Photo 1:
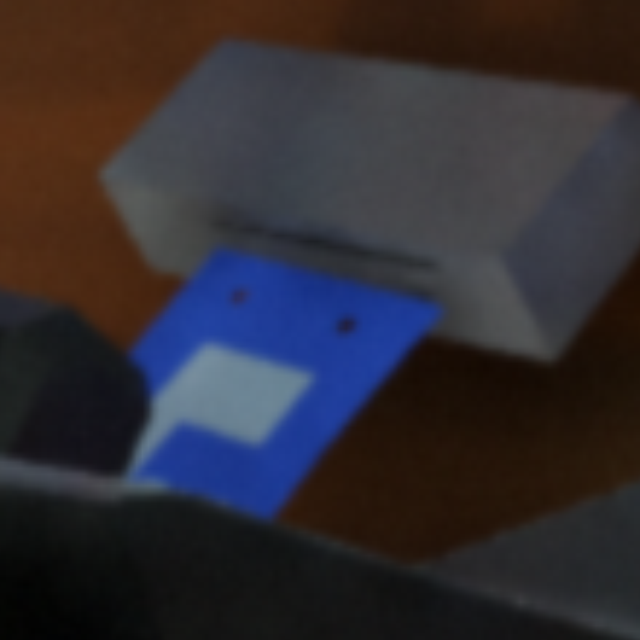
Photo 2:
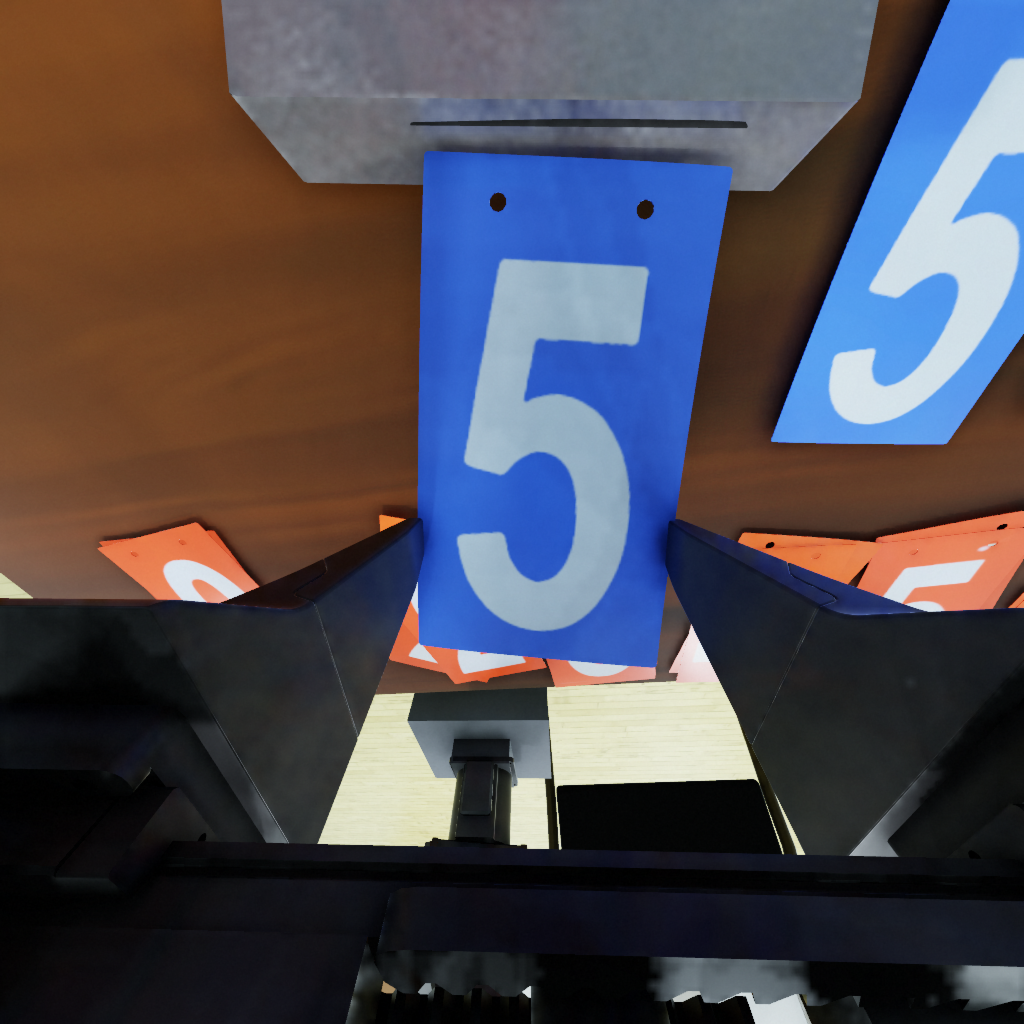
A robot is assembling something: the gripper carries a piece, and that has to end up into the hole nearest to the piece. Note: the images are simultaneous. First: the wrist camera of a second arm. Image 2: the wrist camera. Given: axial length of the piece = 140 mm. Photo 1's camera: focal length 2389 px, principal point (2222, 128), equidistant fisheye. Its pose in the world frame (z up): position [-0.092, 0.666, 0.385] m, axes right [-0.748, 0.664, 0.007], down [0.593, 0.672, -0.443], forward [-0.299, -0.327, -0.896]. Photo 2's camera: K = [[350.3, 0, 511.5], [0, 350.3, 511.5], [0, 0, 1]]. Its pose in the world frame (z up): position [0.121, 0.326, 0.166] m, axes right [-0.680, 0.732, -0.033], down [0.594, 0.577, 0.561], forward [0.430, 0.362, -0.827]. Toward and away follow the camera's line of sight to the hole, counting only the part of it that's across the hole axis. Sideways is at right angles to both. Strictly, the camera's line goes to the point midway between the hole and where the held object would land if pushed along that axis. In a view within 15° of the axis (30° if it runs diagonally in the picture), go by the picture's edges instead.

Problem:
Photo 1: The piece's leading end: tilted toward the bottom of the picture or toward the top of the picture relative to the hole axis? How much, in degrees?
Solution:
Down, 0.4°
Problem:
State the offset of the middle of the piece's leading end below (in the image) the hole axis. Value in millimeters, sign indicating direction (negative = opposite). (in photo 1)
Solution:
5
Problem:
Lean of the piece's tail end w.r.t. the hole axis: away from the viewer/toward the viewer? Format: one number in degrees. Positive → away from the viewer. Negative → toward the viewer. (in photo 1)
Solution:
0.6
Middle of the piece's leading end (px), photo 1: (325, 272)
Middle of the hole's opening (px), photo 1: (317, 242)
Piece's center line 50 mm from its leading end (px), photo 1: (182, 450)
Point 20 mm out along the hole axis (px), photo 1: (260, 311)
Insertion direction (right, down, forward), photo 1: [0.11, -0.63, 0.76]
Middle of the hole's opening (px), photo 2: (576, 122)
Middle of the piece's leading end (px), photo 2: (575, 154)
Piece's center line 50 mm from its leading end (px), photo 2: (559, 363)
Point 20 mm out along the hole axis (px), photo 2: (569, 219)
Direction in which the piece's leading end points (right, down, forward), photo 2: [0.06, -0.98, -0.18]
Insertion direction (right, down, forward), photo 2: [0.04, -0.98, -0.18]
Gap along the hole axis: 2 mm
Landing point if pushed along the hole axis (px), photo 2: (576, 143)
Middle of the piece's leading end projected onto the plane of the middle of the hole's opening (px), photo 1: (331, 264)
